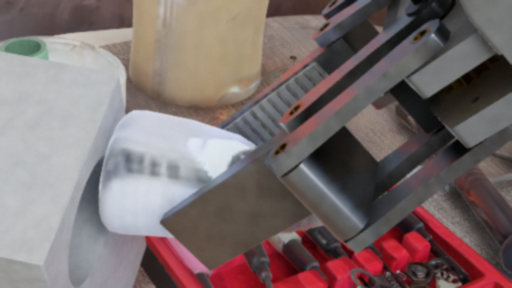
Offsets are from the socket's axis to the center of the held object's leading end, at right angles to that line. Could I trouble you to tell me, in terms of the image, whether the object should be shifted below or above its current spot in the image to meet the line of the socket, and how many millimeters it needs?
Below, 18 mm

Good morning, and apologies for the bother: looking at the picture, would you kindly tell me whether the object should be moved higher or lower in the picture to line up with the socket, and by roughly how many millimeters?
Lower, by 18 mm

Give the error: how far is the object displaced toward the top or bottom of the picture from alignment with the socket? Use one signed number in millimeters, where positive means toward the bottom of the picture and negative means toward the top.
-18 mm

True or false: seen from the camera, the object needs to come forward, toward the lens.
True

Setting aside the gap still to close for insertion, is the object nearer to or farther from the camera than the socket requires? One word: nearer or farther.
farther

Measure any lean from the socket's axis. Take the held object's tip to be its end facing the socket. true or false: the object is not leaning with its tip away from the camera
false

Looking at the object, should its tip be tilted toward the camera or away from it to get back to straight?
toward
